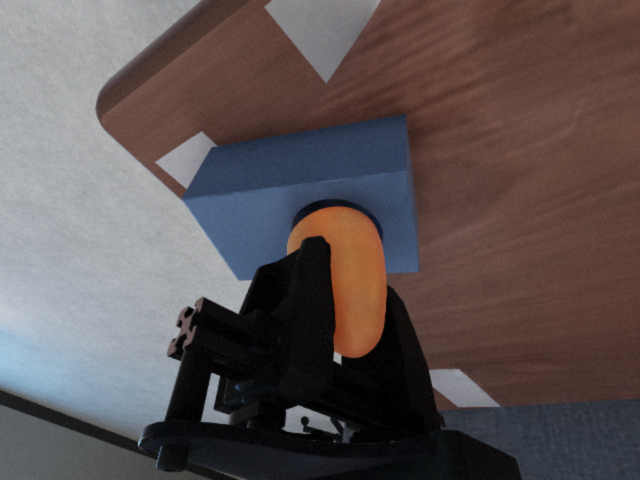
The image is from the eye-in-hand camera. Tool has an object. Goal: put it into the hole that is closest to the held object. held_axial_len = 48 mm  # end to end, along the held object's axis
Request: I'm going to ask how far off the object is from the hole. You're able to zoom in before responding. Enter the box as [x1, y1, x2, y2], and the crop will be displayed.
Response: [160, 100, 480, 420]
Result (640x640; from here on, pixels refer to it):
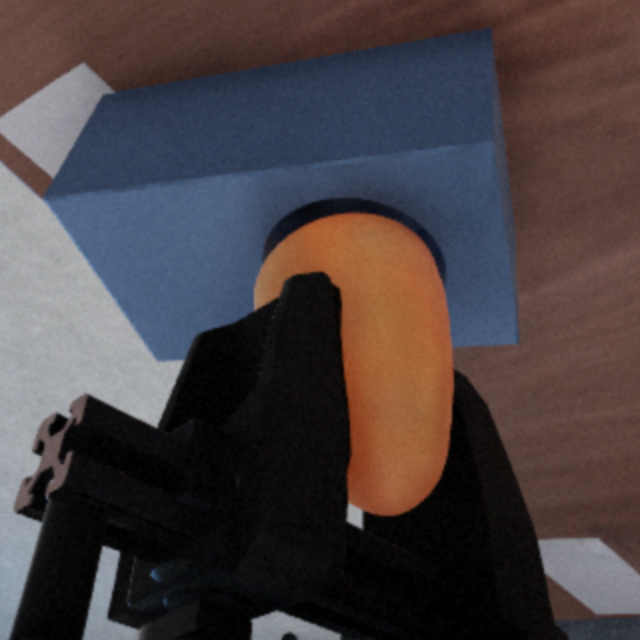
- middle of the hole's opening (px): x=354, y=269
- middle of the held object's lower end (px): x=346, y=287
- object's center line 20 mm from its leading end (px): x=363, y=364
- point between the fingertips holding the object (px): x=351, y=348
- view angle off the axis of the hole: 47°
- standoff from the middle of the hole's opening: 9 mm
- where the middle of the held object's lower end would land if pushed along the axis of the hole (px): x=351, y=252
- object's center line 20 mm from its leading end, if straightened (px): x=332, y=373
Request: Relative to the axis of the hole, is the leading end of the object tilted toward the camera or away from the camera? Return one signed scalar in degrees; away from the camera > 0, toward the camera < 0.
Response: 8
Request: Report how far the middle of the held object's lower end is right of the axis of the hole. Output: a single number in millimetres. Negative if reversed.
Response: -1
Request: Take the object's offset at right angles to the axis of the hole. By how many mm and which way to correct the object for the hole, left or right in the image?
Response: 1 mm right
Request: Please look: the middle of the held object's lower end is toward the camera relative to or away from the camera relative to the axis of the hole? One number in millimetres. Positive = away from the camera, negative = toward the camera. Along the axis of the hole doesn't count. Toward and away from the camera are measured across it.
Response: -5
